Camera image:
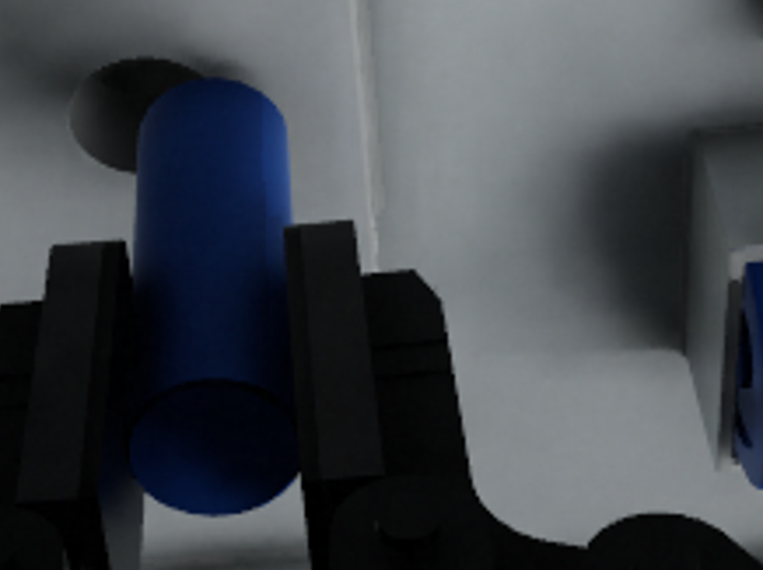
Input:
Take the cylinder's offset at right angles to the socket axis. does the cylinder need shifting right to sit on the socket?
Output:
no
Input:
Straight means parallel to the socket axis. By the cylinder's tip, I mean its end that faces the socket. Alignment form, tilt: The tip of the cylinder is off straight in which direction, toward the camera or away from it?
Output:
The tip is off straight by 7.9° away from the camera.
